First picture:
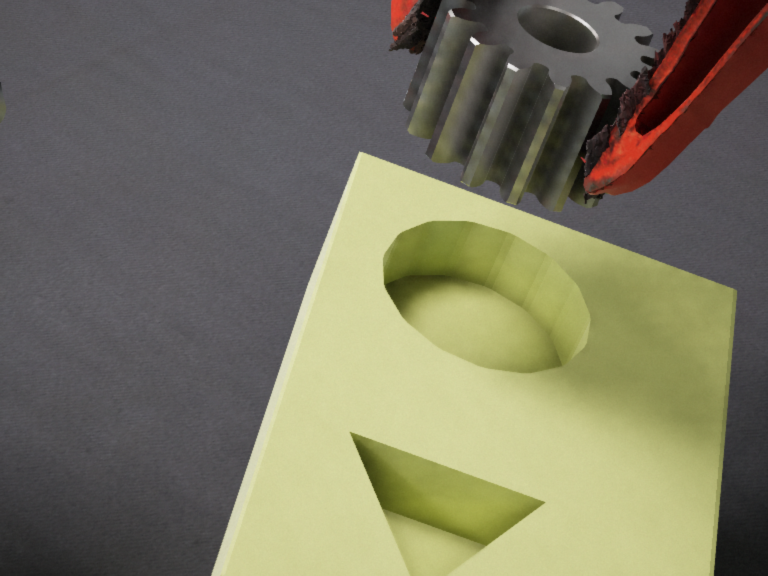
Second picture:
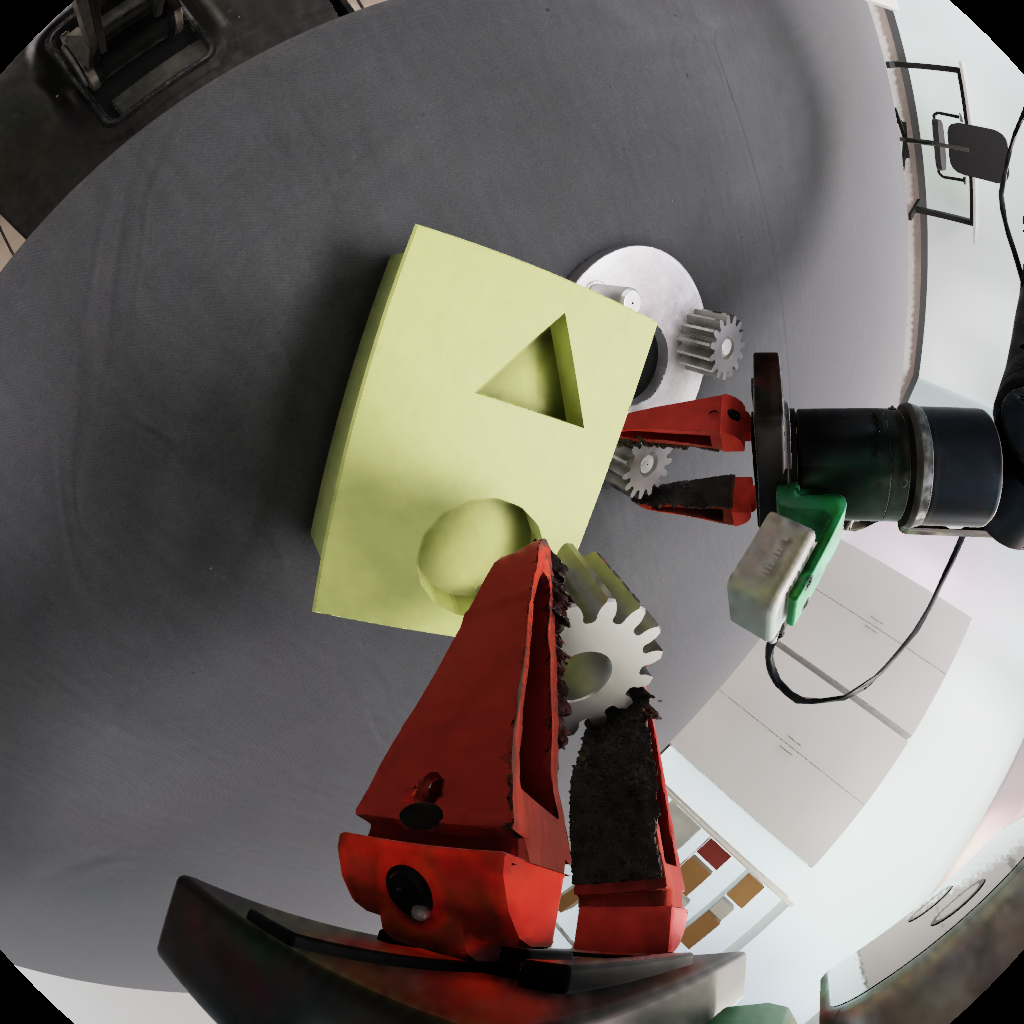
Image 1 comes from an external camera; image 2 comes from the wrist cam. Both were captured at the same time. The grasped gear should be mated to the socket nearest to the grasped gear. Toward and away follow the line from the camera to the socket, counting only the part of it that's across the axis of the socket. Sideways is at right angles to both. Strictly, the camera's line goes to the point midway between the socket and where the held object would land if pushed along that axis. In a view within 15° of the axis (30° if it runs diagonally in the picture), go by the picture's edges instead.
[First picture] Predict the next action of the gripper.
Swing the grasped gear's back end 5 degrees closer to the camera, pivoting on its leading end. Shift the grasped gear 7.6 mm right and 4.4 mm farther from the camera. Then guide it straight in.
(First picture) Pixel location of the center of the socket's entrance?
[487, 294]
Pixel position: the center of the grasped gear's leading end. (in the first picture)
[510, 143]
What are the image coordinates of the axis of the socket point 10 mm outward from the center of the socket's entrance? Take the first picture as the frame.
[504, 256]
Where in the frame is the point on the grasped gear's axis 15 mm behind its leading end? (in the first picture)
[538, 75]
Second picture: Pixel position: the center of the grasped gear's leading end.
[545, 613]
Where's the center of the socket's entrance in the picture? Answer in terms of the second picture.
[482, 560]
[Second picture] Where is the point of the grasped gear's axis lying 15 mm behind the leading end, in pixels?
[564, 649]
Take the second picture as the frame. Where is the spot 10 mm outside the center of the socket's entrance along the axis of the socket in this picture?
[489, 573]
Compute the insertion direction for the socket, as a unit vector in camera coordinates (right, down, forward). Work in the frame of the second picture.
[-0.27, -0.32, 0.91]
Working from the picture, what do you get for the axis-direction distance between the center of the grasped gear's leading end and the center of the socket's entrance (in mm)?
37.7
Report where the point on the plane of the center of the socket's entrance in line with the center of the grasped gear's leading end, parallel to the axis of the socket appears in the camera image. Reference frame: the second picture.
[508, 555]
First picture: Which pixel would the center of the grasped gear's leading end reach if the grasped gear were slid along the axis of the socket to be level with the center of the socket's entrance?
[445, 290]
